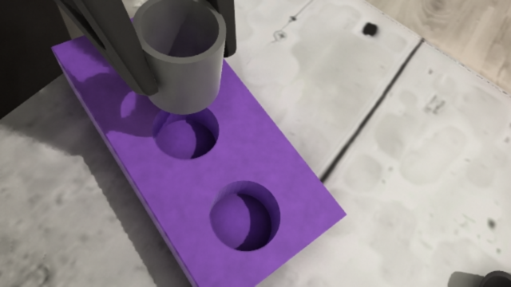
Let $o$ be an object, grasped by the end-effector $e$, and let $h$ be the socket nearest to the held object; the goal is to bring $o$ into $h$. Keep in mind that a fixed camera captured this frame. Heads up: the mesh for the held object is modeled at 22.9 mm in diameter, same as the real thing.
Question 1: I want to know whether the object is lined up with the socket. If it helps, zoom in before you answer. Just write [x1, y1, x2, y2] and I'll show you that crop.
[90, 0, 300, 210]
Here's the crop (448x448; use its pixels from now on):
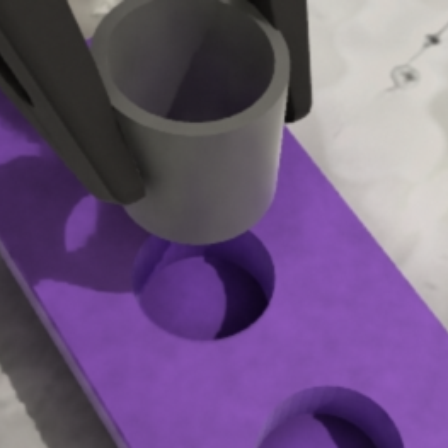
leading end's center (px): (197, 176)
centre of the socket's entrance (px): (204, 275)
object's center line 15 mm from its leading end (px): (194, 107)
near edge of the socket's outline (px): (205, 340)
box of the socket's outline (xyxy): [131, 215, 274, 340]
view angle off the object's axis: 35.1°
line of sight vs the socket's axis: 27.9°
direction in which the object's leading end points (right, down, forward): [-0.16, 0.43, 0.89]
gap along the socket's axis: 21.5 mm
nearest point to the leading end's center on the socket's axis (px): (203, 205)
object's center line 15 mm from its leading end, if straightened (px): (195, 107)
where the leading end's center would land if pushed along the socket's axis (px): (198, 250)

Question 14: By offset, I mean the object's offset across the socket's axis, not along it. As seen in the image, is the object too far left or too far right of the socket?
Too far left

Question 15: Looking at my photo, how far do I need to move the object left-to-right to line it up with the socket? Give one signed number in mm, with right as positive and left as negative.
+0.9 mm

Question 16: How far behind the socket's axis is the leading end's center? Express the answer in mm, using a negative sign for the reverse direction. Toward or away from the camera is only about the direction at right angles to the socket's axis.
+5.0

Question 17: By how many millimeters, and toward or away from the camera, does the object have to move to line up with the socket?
5.0 mm toward the camera.

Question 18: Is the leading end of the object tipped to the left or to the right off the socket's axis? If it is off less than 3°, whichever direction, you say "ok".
ok
